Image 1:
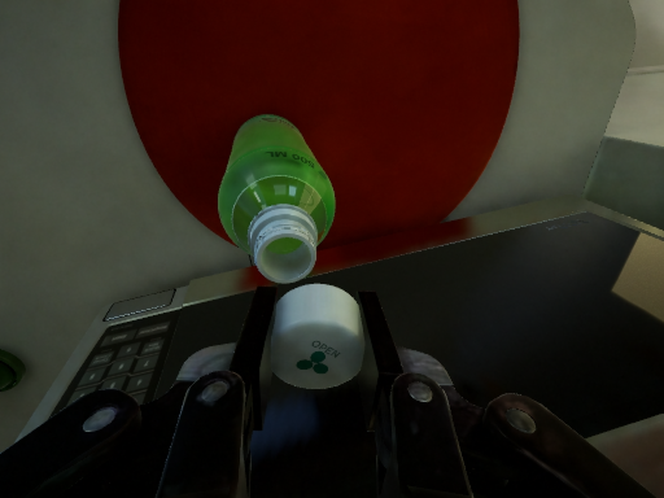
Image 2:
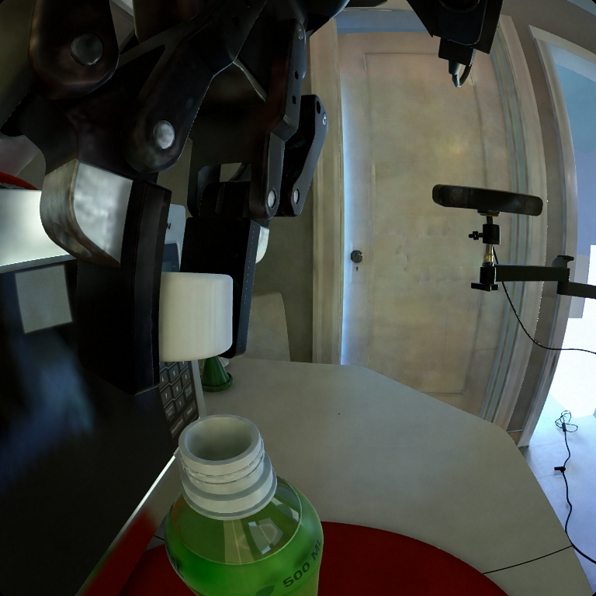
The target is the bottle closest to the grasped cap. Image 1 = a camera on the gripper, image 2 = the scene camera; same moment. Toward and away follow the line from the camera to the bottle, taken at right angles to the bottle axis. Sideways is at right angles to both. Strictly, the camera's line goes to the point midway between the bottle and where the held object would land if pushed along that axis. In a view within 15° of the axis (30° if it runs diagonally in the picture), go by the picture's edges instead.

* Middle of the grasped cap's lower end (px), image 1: [317, 317]
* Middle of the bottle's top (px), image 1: [286, 259]
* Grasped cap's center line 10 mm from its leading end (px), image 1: [316, 339]
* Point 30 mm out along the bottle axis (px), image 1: [293, 306]
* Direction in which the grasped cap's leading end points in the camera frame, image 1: [-0.03, -0.50, 0.87]
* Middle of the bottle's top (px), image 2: [218, 436]
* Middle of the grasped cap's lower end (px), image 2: [171, 346]
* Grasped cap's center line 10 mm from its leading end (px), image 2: [170, 304]
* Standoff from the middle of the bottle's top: 31.8 mm
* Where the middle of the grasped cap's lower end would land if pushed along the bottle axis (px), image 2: [192, 447]
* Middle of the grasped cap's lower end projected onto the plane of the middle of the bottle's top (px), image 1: [304, 266]

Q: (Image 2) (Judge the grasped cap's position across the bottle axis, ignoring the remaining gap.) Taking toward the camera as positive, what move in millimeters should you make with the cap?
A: -2.9 mm

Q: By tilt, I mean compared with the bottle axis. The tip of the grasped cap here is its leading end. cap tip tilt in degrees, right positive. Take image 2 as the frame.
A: -7

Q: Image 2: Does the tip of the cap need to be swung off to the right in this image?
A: Yes.

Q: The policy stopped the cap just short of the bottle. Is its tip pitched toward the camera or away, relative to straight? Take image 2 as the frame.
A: Its tip is pitched toward the camera.

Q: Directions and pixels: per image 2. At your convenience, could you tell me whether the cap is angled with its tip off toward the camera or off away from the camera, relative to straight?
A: Toward

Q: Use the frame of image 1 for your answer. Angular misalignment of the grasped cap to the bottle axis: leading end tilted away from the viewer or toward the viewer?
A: Away

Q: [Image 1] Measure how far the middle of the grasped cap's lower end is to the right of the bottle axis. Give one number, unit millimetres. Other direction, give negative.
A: 6.9

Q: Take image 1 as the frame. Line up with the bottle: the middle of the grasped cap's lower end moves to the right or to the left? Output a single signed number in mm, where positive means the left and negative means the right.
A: 6.9
